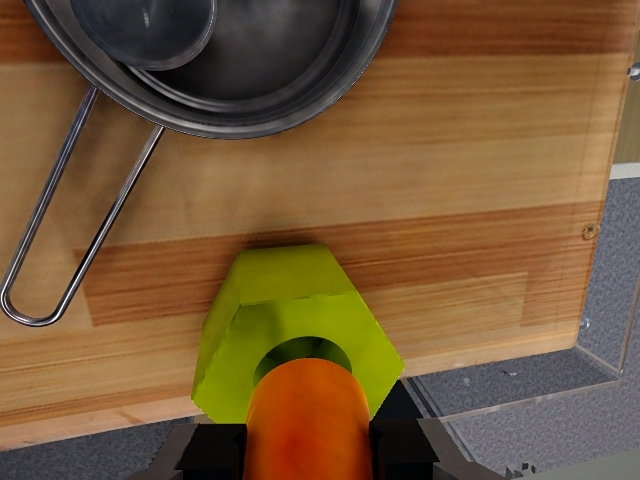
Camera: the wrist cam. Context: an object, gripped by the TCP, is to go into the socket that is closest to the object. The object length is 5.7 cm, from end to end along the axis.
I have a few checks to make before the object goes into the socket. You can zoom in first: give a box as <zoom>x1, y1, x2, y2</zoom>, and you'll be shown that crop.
<zoom>180, 190, 470, 480</zoom>
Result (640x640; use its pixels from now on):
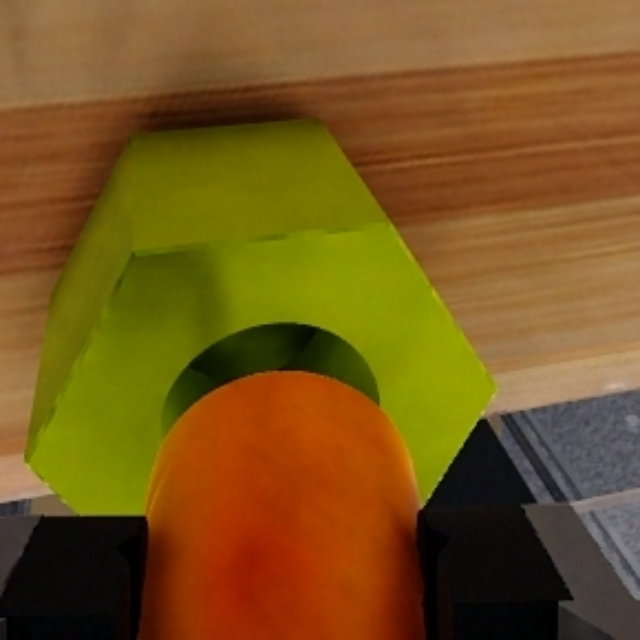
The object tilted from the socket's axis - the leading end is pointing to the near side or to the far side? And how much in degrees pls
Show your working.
Leading end at (285, 493)
10 mm back along its center line: (286, 555)
If it were straight, that would be at (302, 563)
The difference has a component of 10.6 px to the near side
At about 7.36 px/mm, that's 10.6 / 7.36 = 1.4 mm
Its rear end leans asin(1.4 / 10) = 8° that way, so its leading end points to the far side
Final answer: 8° to the far side
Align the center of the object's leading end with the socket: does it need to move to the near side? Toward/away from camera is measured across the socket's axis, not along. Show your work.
Leading end at (285, 493), socket at (274, 425)
Gap along the axis ≈ 18.8 mm
Pushed straight in, it lands at (261, 394)
Its miss has a component of 34.0 px to the near side
Scale that way ≈ 6.03 px/mm
Offset = 34.0 / 6.03 = 5.6 mm
Final answer: no
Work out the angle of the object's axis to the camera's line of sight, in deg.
36
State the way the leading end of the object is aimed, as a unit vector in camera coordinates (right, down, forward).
[-0.04, -0.20, 0.98]
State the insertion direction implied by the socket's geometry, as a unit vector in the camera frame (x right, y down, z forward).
[-0.20, -0.30, 0.93]
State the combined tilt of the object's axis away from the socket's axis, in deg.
12
